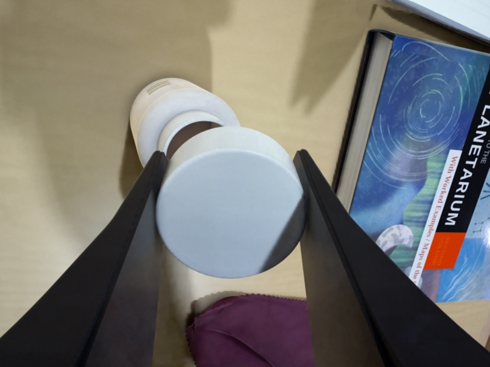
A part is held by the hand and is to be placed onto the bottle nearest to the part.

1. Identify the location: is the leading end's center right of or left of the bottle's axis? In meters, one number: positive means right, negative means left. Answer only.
0.0005
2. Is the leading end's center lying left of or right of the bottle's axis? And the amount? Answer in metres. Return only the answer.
0.0005 m right
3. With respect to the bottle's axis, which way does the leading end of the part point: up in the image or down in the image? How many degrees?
6.0° up
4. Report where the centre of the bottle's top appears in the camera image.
[203, 158]
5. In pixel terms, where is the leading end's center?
[231, 190]
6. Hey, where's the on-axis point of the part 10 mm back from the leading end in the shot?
[231, 205]
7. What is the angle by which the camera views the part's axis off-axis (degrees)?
27.0
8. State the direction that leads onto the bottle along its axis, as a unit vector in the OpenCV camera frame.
[-0.31, -0.32, 0.89]
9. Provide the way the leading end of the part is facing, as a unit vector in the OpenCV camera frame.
[-0.04, -0.44, 0.90]
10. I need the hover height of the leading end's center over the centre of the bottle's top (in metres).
0.0397
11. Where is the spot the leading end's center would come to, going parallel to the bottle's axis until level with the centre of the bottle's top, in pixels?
[204, 158]
